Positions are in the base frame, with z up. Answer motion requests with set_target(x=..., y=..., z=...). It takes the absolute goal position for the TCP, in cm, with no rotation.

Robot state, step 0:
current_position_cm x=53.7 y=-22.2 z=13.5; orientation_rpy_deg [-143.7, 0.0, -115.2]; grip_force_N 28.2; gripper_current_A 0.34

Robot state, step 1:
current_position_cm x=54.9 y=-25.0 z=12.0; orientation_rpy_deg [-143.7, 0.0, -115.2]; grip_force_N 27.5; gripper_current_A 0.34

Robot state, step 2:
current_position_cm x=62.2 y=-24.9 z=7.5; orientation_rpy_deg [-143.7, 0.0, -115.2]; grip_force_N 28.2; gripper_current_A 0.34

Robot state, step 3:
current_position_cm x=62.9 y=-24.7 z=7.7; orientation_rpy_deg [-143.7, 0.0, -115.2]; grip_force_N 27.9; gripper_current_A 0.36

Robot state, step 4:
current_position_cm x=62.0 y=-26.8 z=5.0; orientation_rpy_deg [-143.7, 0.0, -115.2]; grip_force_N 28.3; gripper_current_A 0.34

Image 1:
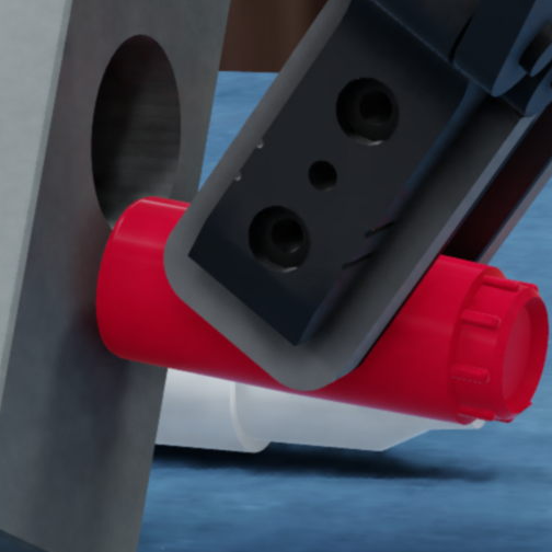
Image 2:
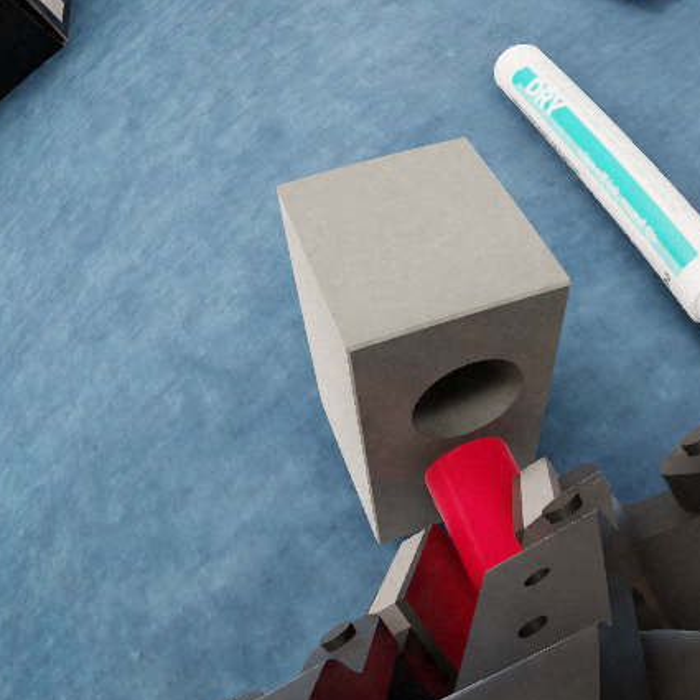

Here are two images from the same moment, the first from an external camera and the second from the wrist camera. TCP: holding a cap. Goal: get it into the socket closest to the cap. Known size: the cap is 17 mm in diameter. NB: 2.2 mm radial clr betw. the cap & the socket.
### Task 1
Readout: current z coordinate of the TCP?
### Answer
5.0 cm
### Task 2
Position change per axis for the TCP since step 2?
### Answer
x=-0.2 y=-1.9 z=-2.5
